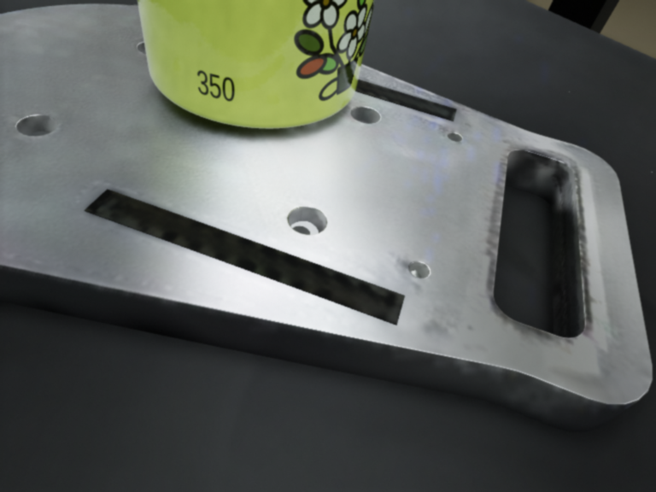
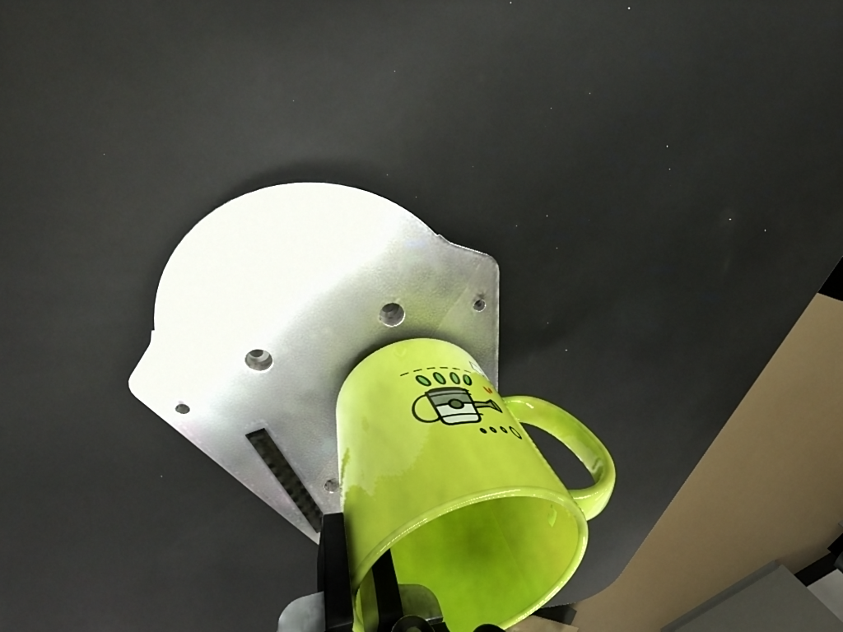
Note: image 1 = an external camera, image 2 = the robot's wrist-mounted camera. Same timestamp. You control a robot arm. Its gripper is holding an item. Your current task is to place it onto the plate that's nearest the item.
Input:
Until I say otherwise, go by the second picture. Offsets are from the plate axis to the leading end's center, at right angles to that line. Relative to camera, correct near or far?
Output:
Far
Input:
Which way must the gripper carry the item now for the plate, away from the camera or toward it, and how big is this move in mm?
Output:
Away from the camera, 18.4 mm.
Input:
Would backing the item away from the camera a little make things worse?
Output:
No
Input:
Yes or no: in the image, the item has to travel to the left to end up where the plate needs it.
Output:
Yes
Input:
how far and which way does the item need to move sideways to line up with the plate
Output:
27.0 mm left
